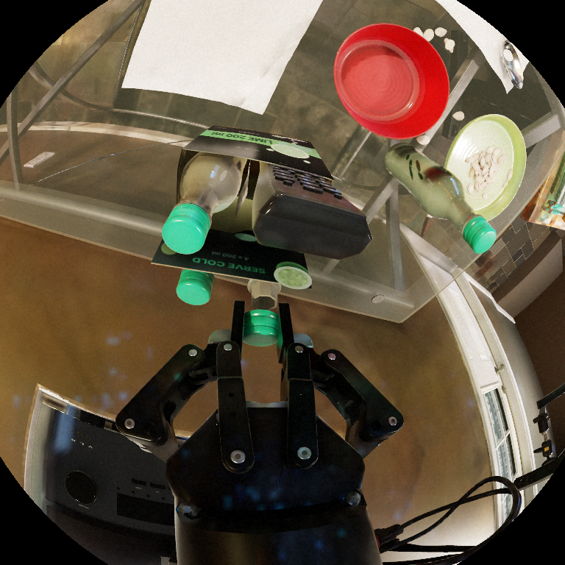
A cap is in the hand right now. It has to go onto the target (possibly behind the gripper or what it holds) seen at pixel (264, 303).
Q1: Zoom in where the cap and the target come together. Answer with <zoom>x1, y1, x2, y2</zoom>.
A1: <zoom>210, 280, 310, 380</zoom>
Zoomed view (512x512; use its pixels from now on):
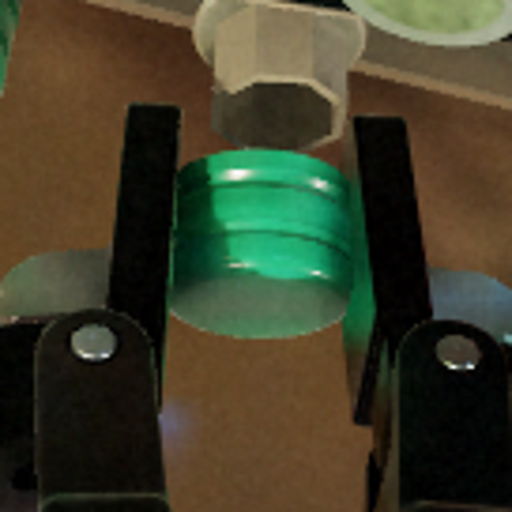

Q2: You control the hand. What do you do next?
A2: Swing the cap's tail end 5° towards the camera, pivoting on its leading end. Move the cap 2 mm right and 1 mm away from the camera. Then guide it straight on.

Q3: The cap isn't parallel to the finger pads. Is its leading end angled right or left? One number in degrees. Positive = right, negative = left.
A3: 0

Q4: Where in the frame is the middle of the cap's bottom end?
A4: (259, 193)

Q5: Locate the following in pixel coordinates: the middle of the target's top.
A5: (278, 117)

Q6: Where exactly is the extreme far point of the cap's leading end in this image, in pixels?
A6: (259, 234)

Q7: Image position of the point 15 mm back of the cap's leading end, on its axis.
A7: (259, 296)

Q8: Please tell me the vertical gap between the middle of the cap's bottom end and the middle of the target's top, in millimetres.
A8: 14 mm

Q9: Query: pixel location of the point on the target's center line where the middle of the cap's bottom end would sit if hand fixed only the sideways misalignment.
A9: (277, 198)

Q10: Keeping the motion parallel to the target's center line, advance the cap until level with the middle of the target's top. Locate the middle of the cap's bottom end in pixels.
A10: (261, 112)

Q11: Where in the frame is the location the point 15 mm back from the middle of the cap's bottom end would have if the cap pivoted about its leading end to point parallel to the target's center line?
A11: (258, 292)
